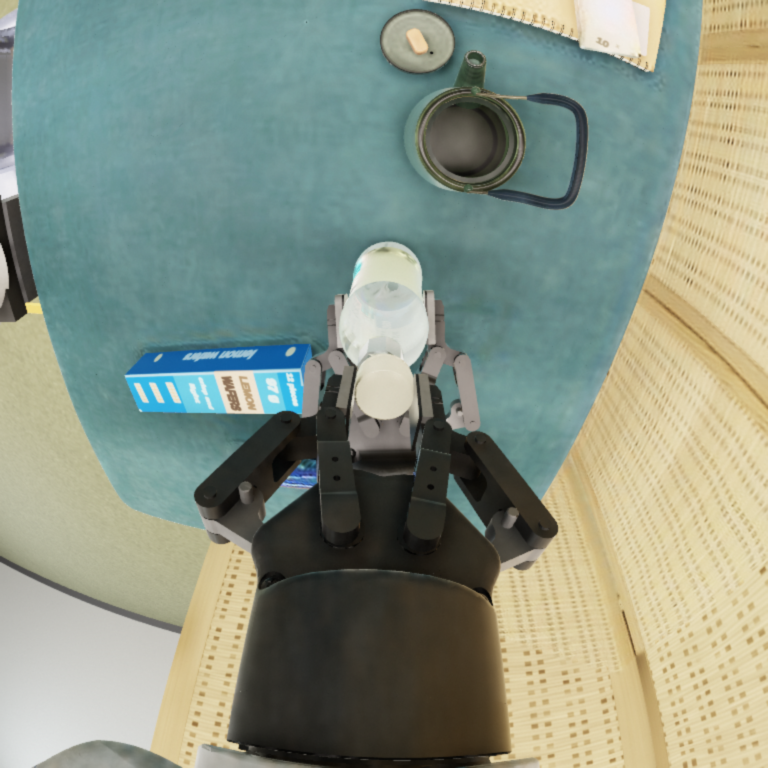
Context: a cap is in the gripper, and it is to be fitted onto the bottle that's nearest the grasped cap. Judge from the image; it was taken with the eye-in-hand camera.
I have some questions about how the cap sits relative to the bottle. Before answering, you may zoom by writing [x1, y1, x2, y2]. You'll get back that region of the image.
[330, 310, 440, 420]
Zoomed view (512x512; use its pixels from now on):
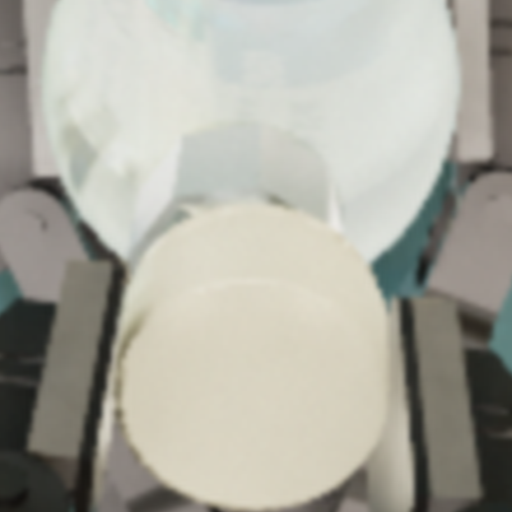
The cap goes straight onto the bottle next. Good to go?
No. Swing the cap's rear end 4° away from the camera, pivoting on its leading end. Move the cap 2.5 mm left and 3.5 mm towards the camera. Then push it straight on.
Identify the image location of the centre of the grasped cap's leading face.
(253, 316)
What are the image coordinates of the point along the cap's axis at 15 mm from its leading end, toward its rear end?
(251, 384)
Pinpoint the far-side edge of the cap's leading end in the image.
(246, 424)
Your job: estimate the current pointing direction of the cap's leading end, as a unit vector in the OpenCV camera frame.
[0.02, -0.51, 0.86]
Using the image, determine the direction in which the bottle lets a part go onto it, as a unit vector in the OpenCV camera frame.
[0.03, -0.57, 0.82]
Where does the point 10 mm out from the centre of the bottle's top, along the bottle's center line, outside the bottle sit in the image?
(231, 326)
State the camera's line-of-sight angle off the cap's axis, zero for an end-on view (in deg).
30°
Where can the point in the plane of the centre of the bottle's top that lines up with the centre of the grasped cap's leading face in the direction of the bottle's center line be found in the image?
(254, 304)
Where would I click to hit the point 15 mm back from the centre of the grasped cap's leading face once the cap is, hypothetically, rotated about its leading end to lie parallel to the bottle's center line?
(249, 393)
